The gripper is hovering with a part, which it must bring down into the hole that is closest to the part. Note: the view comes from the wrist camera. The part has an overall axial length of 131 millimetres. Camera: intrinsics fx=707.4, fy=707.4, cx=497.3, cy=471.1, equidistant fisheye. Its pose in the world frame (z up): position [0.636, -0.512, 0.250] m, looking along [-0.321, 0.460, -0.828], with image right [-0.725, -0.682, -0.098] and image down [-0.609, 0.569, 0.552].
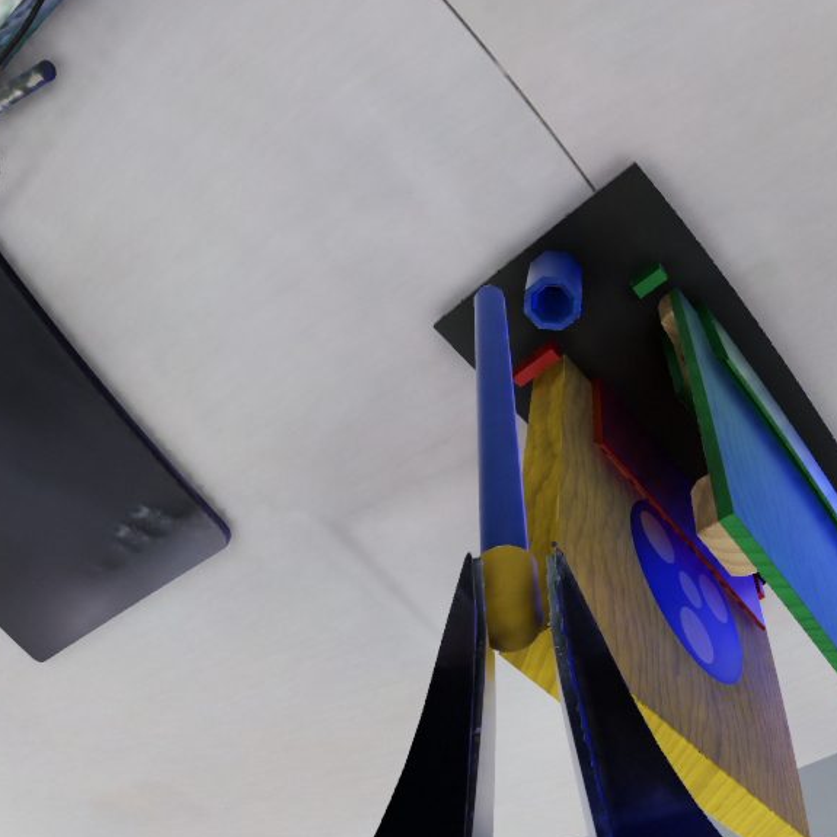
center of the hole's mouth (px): [552, 303]
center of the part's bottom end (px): [489, 294]
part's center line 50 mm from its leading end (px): [494, 382]
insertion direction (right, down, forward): [0.10, -0.55, 0.83]
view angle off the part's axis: 27 degrees
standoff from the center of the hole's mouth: 1.0 mm
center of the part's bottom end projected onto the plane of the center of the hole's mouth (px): [489, 293]

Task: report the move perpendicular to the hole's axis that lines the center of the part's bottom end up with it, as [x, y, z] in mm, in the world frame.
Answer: [-16.5, -11.7, 0.0]

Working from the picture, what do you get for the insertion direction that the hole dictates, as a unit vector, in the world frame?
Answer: [0.00, 0.00, -1.00]

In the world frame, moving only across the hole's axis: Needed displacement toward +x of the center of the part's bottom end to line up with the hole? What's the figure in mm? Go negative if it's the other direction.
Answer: -16.5

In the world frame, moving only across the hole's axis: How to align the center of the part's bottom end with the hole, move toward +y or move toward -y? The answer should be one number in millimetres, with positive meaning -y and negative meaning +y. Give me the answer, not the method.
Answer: 11.7

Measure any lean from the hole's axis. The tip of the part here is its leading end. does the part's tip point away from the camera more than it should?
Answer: no

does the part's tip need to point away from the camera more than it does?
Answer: yes
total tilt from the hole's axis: 11 degrees
